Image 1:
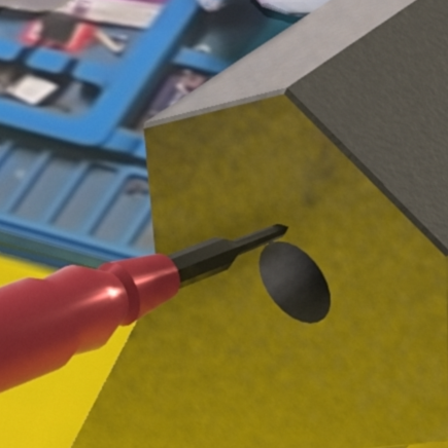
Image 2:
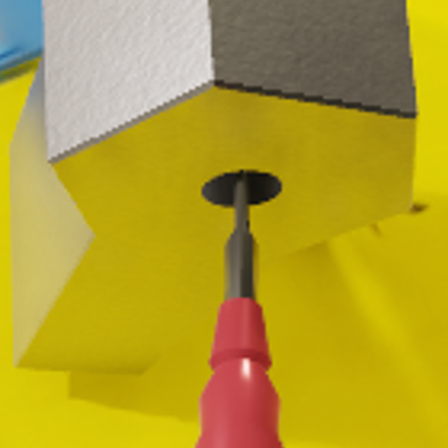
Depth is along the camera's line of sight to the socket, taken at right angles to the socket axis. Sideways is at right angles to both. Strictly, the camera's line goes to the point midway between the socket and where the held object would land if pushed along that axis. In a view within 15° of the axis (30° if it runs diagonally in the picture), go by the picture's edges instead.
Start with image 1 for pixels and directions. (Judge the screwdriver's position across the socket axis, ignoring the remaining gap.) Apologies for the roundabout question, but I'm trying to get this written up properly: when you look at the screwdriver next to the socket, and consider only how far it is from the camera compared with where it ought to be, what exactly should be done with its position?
Move it farther from the camera
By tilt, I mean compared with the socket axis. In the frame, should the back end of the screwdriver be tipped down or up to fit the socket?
down
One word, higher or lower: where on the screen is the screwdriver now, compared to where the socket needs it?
higher
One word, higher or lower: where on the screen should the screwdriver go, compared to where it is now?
lower
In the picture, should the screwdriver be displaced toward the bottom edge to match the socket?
Yes
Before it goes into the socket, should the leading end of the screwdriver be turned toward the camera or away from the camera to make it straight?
toward
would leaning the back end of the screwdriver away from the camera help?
yes
